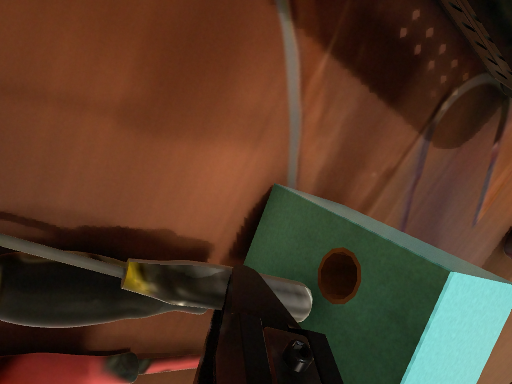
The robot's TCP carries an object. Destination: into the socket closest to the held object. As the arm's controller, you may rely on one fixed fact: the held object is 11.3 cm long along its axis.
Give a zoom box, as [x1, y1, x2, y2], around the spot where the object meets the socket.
[140, 144, 380, 384]
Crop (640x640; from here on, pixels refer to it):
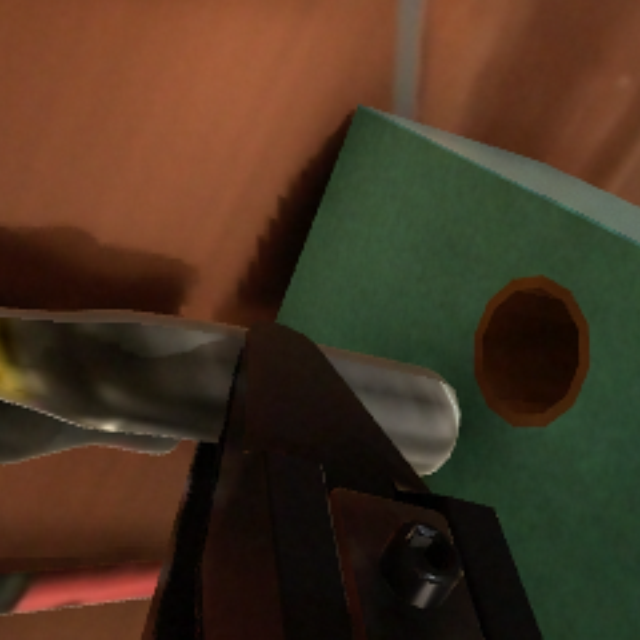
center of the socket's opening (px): (528, 350)
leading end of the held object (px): (439, 426)
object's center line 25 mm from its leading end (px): (247, 387)
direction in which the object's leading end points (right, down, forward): [0.88, 0.28, 0.38]
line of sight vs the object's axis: 57 degrees
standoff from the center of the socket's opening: 8.3 mm
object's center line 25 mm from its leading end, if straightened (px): (268, 412)

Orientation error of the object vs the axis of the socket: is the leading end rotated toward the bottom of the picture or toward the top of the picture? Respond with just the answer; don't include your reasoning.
down

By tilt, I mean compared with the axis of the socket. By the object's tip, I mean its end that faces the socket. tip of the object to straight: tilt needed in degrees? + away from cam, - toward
+12°

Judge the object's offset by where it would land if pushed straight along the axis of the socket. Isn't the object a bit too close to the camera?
No

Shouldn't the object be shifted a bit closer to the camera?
Yes
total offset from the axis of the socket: 11.3 mm
